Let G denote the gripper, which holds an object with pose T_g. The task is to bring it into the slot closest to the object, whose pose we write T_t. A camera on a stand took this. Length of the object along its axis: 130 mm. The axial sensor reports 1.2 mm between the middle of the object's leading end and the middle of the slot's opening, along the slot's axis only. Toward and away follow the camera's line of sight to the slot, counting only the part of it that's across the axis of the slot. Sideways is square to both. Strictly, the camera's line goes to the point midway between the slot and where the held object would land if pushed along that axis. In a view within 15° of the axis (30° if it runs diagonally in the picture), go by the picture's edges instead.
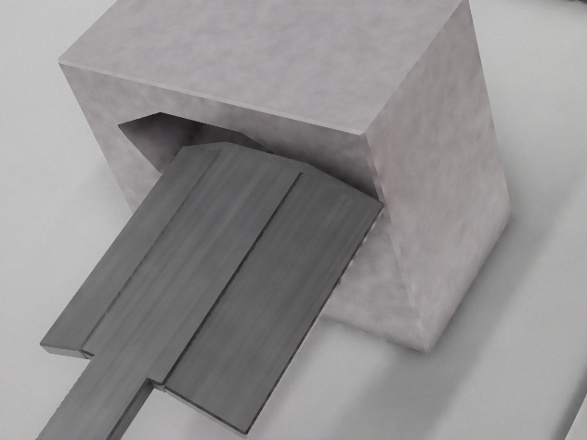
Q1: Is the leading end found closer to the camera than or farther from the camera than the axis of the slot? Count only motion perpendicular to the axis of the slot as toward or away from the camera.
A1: closer
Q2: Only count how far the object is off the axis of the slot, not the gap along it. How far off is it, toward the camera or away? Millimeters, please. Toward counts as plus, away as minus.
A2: +10 mm
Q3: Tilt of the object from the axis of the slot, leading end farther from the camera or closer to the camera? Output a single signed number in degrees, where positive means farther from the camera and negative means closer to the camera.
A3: -6
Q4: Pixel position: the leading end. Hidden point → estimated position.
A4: [281, 178]
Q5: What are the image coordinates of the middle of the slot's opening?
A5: [214, 158]
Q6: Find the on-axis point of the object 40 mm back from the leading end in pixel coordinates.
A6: [131, 405]
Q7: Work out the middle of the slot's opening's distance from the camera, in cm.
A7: 19.2 cm
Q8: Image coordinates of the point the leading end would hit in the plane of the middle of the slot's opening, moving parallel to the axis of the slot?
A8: [286, 173]
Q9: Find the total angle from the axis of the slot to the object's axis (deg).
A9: 7 degrees
